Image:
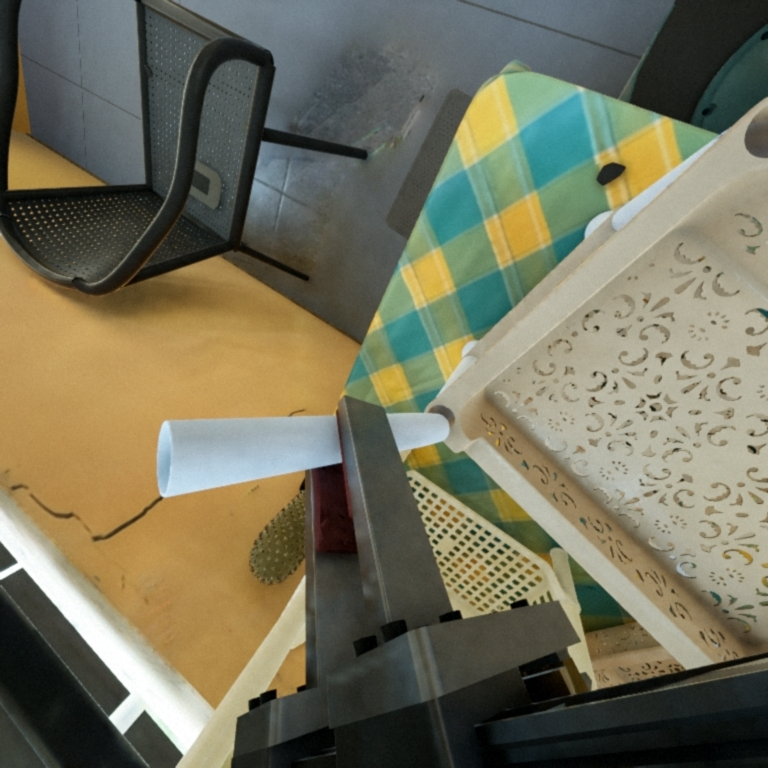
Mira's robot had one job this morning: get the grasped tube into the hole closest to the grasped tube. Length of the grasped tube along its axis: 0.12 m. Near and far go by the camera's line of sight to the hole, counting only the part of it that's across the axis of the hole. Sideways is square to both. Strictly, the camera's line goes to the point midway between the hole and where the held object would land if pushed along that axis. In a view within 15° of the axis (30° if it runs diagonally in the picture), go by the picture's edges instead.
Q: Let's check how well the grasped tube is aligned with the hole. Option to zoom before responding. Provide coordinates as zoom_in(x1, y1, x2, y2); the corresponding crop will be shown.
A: zoom_in(350, 380, 470, 500)
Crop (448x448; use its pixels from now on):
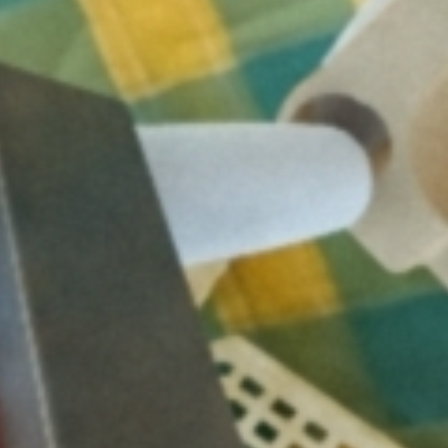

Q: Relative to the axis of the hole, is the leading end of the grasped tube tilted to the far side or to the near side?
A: Far side

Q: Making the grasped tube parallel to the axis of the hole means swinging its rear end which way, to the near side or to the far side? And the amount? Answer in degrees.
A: 9° to the far side

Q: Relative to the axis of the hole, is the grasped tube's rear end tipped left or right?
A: Left

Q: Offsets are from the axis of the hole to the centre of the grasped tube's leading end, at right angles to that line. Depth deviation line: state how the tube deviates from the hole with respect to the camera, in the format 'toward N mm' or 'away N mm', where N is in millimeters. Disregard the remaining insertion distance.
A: away 2.1 mm

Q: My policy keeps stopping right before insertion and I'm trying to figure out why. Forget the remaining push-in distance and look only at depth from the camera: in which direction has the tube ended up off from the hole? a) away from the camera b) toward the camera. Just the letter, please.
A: a
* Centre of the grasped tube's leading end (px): (327, 177)
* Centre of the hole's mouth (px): (338, 142)
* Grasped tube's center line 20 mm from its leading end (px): (245, 186)
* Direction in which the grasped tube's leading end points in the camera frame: [0.69, 0.05, 0.72]
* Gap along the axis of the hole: 0.0077 m
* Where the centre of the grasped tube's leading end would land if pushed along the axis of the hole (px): (338, 156)
